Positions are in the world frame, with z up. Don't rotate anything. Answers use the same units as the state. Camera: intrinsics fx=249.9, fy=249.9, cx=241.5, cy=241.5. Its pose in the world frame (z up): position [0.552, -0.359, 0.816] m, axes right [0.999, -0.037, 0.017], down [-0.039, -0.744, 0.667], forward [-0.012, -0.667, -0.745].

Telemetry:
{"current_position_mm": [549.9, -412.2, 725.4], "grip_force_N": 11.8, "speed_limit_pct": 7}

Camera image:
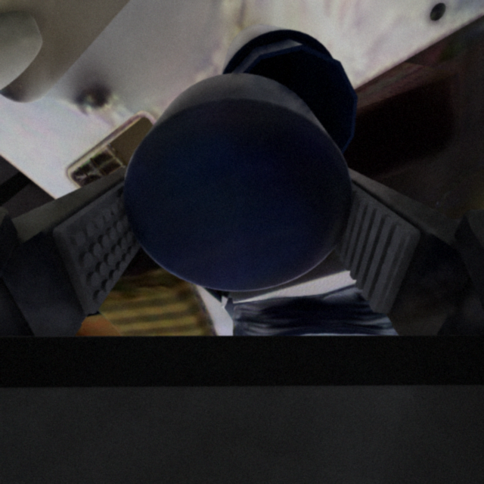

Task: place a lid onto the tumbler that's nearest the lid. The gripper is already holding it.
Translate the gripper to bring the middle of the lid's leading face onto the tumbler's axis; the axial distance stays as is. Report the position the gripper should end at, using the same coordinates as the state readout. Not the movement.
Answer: [571.5, -404.3, 725.4]
